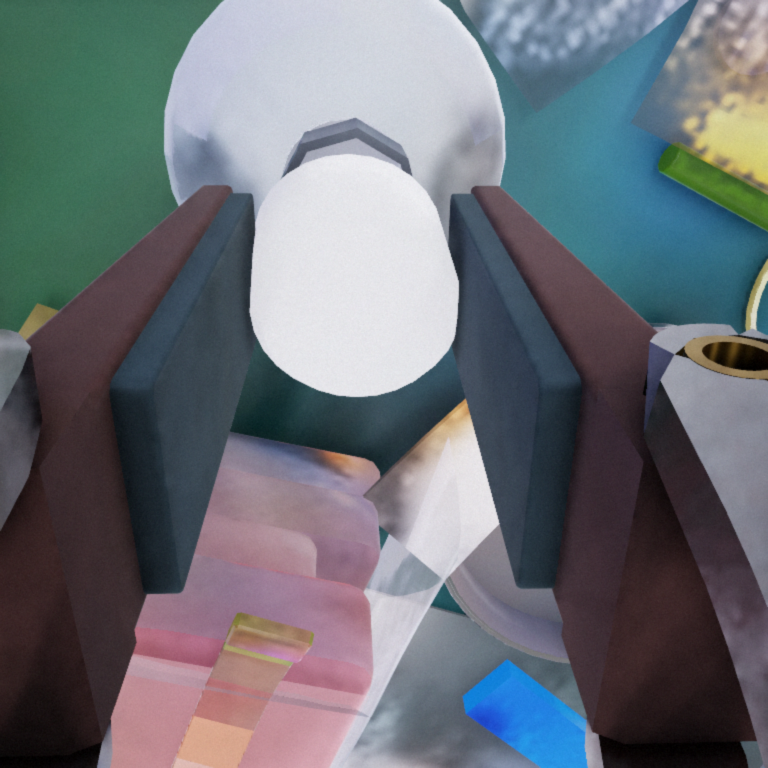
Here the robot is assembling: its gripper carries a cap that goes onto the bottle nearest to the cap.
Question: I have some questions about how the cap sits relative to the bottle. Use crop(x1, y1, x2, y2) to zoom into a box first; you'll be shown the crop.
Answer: crop(210, 50, 540, 380)
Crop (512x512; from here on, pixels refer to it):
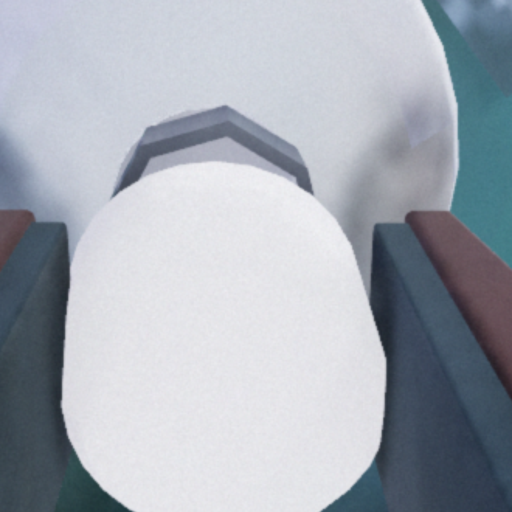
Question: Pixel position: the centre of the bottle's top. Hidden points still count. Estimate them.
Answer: [213, 241]
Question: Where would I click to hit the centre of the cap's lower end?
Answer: [215, 304]
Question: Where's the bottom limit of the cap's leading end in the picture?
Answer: [218, 427]
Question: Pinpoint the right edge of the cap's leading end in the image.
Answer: [362, 303]
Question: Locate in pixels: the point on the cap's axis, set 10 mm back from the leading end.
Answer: [216, 357]
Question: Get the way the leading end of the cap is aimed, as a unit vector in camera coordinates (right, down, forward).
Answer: [-0.04, -0.62, 0.79]
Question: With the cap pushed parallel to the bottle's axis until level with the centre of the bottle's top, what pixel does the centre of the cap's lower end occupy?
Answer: [214, 277]
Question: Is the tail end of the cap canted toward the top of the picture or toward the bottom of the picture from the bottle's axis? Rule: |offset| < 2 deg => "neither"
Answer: down
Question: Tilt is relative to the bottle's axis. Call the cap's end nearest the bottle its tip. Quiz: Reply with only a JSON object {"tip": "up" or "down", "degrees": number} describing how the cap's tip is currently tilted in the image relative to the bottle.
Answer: {"tip": "up", "degrees": 13}
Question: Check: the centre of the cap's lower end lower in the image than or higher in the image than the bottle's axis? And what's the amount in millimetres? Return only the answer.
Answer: 3.7 mm lower
